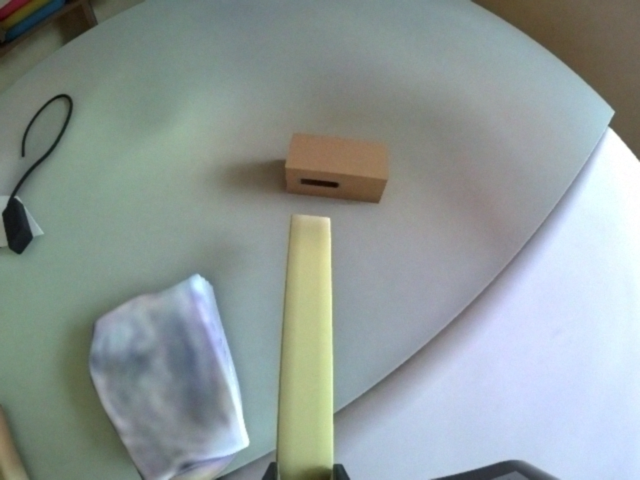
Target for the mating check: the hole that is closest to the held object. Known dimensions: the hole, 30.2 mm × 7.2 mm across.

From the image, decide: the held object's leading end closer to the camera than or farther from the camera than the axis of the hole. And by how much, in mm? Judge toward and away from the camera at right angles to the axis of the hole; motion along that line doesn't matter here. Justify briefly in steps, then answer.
Leading end at [310, 217], hole at [319, 183]
Gap along the axis ≈ 36.4 mm
Pushed straight in, it lands at [316, 174]
Its miss has a component of 8.3 px closer to the camera
Scale that way ≈ 0.82 px/mm
Offset = 8.3 / 0.82 = 10.1 mm
=> closer, 10.1 mm
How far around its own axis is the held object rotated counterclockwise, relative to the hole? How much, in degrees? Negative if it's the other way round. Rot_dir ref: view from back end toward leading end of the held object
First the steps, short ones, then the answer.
Across its leading end, its midline runs from [290, 215] to [329, 219]
Matched to the hole, that would run from [290, 216] to [330, 217]
So it's rolled about 5° clockwise
=> -5
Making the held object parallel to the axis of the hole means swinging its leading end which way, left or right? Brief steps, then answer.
Leading end at [310, 217]
50 mm back along its center line: [308, 284]
If it were straight, that would be at [300, 289]
The difference has a component of 7.0 px right
At about 1.73 px/mm, that's 7.0 / 1.73 = 4.0 mm
Its back end leans asin(4.0 / 50) = 5° that way, so its leading end points left
=> right
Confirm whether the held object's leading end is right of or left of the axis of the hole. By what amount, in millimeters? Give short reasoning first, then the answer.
Leading end at [310, 217], hole at [319, 183]
Gap along the axis ≈ 36.4 mm
Pushed straight in, it lands at [316, 174]
Its miss has a component of 3.6 px left
Scale that way ≈ 1.35 px/mm
Offset = 3.6 / 1.35 = 2.7 mm
=> left, 2.7 mm
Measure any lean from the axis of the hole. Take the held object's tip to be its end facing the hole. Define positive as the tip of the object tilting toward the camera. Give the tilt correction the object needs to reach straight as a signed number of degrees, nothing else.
11
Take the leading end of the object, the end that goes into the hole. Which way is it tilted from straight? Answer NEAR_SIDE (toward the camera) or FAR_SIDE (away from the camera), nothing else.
FAR_SIDE
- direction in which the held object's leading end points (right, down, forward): [0.00, -0.80, 0.60]
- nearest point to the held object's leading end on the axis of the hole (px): [313, 224]
